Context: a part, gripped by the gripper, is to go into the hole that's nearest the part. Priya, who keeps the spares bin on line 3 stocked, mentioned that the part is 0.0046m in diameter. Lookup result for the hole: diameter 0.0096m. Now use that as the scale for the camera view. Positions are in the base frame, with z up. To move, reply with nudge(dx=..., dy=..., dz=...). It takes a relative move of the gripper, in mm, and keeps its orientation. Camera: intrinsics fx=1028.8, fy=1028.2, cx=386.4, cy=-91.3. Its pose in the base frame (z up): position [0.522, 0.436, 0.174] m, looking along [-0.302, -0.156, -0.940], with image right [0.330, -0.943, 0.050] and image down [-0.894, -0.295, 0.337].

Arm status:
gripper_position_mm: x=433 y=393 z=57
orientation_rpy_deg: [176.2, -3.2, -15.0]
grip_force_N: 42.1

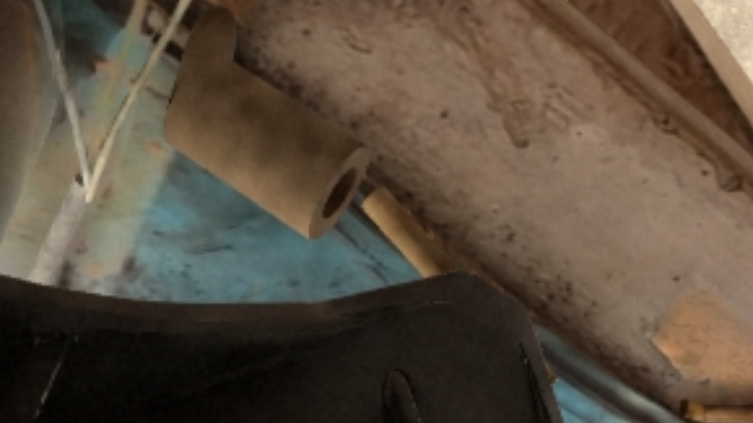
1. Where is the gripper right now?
x=433 y=393 z=57
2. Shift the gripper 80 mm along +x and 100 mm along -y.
nudge(dx=80, dy=-100, dz=0)
